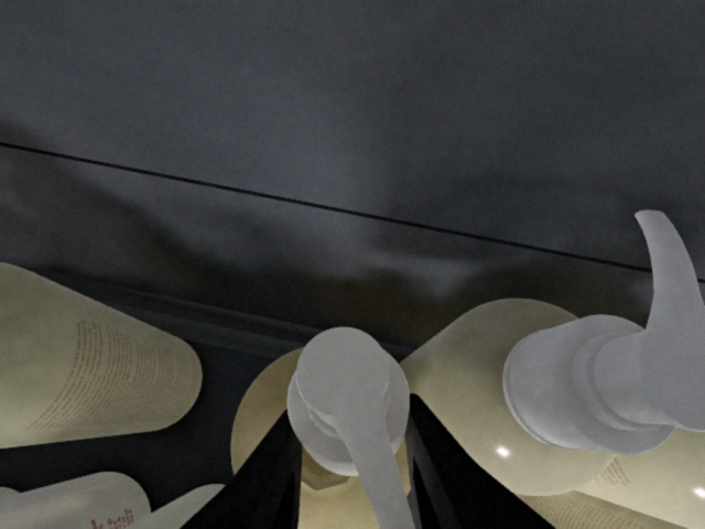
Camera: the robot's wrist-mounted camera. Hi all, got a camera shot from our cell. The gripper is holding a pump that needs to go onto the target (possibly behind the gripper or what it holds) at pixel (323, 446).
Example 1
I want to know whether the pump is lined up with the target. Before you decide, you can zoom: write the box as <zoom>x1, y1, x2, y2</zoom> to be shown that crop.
<zoom>240, 289, 480, 529</zoom>
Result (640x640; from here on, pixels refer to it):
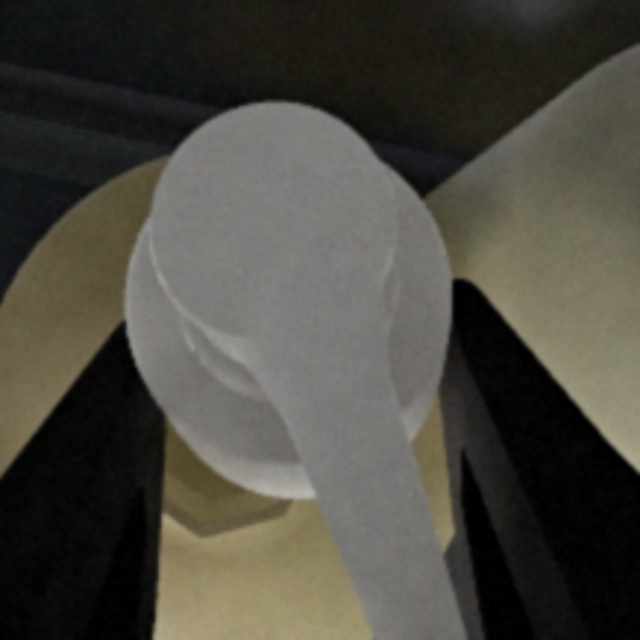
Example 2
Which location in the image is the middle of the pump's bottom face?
x=299, y=338
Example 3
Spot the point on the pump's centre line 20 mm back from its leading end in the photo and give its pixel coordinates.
x=287, y=286
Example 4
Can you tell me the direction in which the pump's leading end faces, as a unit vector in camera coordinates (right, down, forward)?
[0.05, 0.53, 0.85]
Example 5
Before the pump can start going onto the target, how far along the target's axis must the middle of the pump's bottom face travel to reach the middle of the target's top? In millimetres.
Unclear from nearly end-on: probably 8 to 23 mm. A side view would settle it.
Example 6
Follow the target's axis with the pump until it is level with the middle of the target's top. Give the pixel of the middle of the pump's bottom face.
x=295, y=336
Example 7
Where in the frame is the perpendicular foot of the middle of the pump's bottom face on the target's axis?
x=215, y=432
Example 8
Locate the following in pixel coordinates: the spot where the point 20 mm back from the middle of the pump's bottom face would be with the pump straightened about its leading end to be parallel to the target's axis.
x=306, y=341
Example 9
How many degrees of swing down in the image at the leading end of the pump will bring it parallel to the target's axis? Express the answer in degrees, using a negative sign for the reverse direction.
-13.0
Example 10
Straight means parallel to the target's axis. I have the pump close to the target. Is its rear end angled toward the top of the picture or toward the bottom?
Top
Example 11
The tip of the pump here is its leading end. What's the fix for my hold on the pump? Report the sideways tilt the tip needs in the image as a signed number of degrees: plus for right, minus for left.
-4.6°
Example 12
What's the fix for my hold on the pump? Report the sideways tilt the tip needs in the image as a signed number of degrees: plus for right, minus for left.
-4.6°
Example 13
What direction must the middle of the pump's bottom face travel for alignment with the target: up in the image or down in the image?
down
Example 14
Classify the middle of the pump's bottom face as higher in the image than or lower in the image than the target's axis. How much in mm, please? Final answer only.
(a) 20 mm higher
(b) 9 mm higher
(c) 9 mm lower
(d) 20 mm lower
b
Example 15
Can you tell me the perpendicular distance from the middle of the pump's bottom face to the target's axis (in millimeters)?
12
